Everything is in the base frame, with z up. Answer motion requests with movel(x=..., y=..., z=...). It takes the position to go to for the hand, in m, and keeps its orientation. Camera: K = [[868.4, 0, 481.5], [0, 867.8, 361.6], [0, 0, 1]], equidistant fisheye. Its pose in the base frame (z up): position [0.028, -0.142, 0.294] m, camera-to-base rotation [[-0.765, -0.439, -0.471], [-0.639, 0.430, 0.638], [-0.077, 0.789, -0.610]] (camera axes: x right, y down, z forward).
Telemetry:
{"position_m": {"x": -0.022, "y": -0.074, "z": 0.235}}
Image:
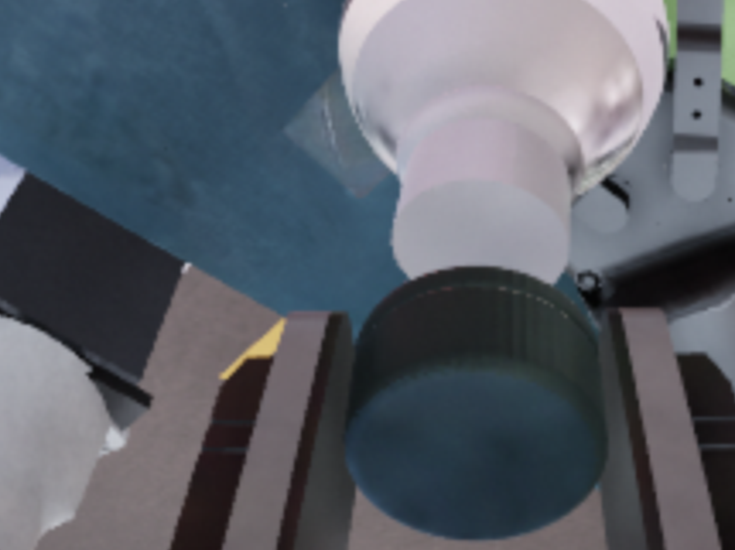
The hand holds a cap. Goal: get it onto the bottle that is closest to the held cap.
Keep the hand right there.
movel(x=-0.022, y=-0.074, z=0.235)
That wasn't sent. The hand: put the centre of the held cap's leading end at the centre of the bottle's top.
movel(x=-0.023, y=-0.070, z=0.210)
